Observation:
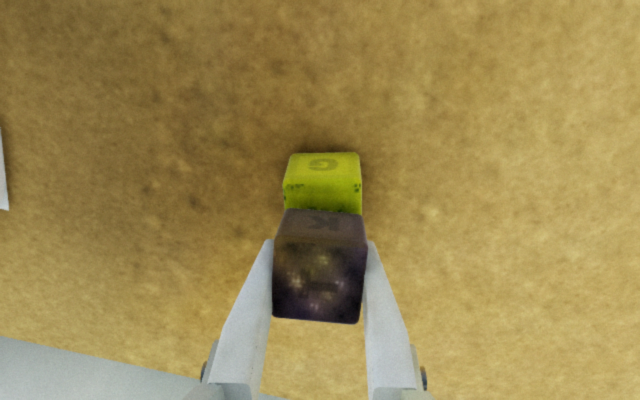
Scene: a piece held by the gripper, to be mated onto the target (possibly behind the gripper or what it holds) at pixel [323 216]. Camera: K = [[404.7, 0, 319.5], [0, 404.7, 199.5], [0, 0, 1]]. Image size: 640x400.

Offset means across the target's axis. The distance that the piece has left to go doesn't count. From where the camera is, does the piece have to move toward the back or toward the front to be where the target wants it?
front
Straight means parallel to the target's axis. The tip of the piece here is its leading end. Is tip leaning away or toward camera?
away
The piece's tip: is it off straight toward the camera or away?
Away, by 10.4°.
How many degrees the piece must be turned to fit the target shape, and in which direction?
6.6° counterclockwise
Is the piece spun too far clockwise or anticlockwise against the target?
clockwise
